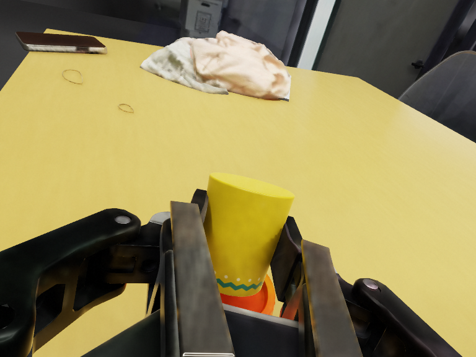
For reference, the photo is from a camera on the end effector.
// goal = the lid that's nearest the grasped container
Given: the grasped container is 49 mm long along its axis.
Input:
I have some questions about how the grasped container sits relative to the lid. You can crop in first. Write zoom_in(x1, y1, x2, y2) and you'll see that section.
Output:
zoom_in(100, 87, 370, 357)
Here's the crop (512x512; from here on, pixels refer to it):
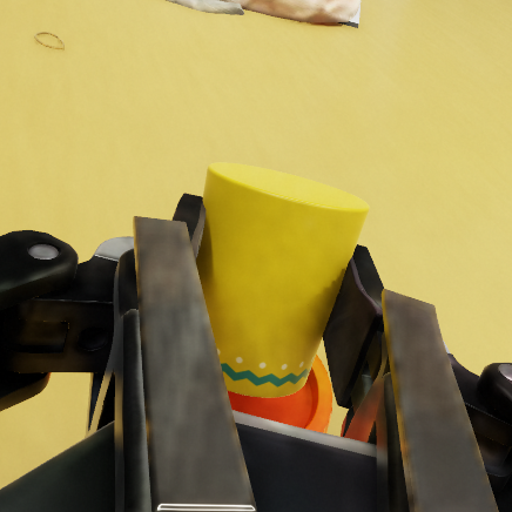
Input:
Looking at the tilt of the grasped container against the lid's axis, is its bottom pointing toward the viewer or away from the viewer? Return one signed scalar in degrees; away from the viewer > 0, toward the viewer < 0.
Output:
-25
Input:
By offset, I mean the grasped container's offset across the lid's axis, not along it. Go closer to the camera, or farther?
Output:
Farther.
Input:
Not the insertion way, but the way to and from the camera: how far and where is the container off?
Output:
6.3 mm too close to the camera
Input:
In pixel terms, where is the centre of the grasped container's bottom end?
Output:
[243, 361]
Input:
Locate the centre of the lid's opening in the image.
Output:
[252, 379]
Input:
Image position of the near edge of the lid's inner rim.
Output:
[232, 440]
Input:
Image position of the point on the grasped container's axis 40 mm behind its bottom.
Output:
[280, 217]
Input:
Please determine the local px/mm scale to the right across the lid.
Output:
3.5
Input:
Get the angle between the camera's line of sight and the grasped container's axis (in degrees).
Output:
64°
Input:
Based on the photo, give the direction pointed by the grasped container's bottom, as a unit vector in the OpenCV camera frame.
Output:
[-0.24, 0.96, 0.13]
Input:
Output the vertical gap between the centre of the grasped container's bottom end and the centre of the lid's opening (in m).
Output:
0.0139 m
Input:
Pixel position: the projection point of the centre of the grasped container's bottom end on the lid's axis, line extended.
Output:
[263, 348]
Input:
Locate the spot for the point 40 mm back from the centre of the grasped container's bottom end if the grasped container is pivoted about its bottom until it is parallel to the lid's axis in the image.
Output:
[278, 250]
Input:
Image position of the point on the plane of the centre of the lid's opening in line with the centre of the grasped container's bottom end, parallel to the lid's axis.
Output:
[232, 393]
